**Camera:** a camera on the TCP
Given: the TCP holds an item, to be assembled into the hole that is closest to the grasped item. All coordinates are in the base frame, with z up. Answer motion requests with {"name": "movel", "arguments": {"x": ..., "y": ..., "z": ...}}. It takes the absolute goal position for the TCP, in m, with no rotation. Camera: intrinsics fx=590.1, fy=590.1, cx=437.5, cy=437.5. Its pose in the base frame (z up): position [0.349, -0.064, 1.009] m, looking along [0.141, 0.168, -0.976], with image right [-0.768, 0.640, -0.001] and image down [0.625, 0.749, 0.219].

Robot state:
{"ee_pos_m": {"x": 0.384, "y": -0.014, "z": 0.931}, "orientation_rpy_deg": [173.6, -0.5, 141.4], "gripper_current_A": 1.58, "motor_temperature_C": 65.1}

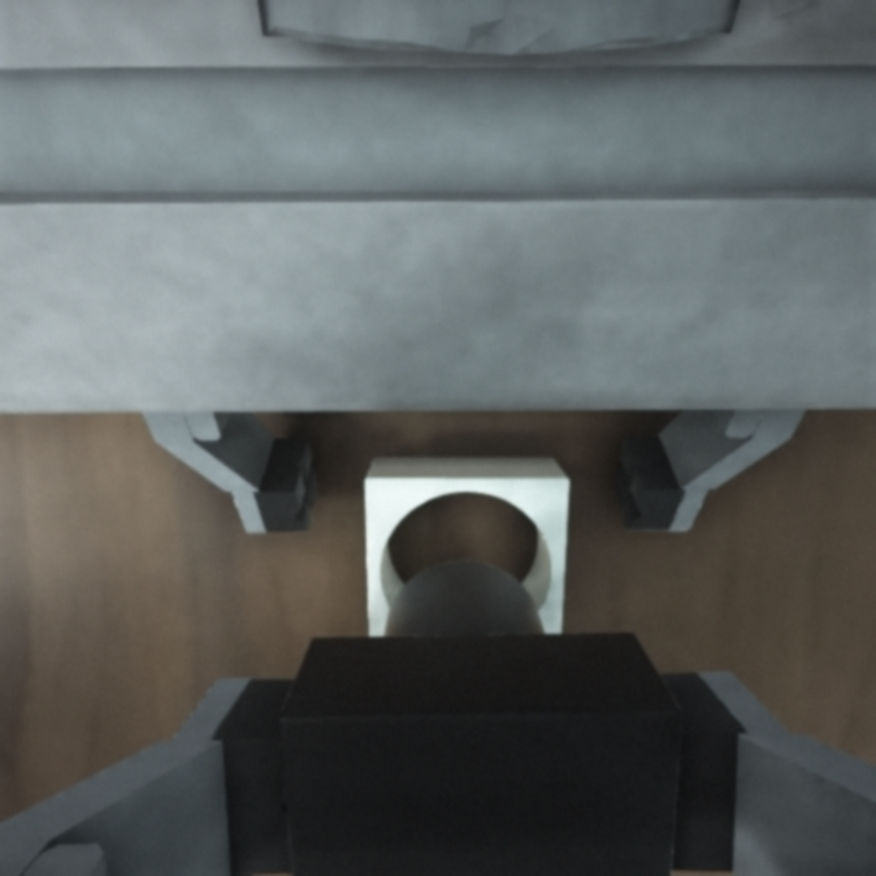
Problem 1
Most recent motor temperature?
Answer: 65.1 C

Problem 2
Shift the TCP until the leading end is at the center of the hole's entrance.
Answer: {"name": "movel", "arguments": {"x": 0.376, "y": -0.022, "z": 0.923}}

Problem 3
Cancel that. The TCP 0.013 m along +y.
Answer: {"name": "movel", "arguments": {"x": 0.384, "y": -0.001, "z": 0.931}}
